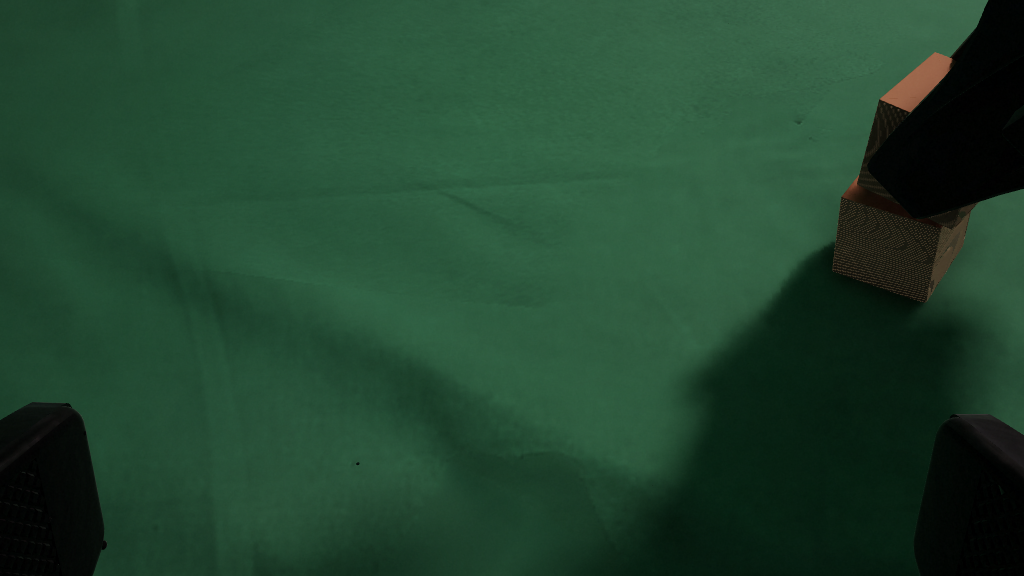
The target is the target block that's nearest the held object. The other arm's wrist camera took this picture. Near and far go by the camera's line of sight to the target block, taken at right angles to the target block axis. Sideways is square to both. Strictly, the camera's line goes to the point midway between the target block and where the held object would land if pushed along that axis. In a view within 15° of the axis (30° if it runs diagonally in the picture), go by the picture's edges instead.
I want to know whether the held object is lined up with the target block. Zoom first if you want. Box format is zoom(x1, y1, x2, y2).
zoom(754, 20, 1024, 290)
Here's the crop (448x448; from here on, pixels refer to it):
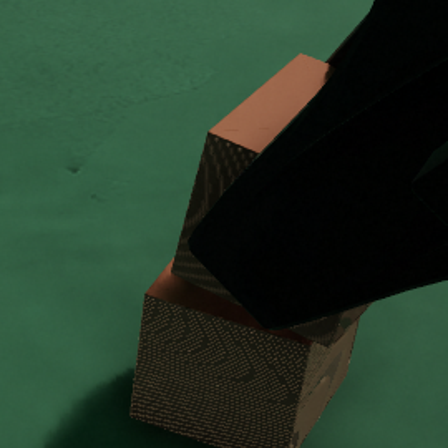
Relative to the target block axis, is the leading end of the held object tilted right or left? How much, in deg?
Left, 6°
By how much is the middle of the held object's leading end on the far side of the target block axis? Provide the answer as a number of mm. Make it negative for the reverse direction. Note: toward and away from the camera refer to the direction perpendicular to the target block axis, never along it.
-4
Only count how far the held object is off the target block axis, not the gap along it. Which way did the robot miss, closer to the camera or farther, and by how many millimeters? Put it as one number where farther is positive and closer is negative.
-4 mm
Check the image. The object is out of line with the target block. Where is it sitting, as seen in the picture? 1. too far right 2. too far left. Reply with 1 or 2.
1
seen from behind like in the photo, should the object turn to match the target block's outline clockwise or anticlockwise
anticlockwise
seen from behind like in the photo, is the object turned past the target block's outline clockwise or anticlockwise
clockwise
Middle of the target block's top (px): [260, 271]
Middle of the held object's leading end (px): [291, 267]
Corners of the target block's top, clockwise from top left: [213, 204], [377, 249], [311, 346], [142, 294]
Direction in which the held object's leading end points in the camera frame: [0.04, 0.70, 0.71]
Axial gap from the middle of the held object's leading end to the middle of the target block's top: 5 mm
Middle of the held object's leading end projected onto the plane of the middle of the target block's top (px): [287, 288]
